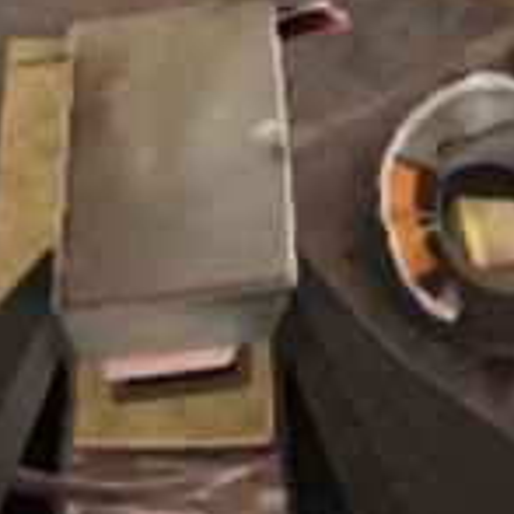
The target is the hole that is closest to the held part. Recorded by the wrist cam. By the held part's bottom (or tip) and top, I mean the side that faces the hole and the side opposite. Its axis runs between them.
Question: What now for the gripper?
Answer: Shift the held part 2.2 mm right and 3.3 mm toward the top of the picture. Then guide it straight in.

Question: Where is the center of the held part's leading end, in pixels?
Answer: (168, 273)

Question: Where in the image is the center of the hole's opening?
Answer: (181, 291)

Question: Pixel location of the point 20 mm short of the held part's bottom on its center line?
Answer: (165, 233)

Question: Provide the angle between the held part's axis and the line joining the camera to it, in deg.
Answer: 18 deg

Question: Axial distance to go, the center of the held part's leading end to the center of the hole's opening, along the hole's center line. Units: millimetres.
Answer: Can't tell exactly from nearly end-on: probably 16 to 34 mm. A side view would help.

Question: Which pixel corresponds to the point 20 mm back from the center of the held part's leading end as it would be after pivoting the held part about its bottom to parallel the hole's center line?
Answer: (166, 237)

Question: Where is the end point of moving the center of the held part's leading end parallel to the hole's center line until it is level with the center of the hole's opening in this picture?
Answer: (169, 306)
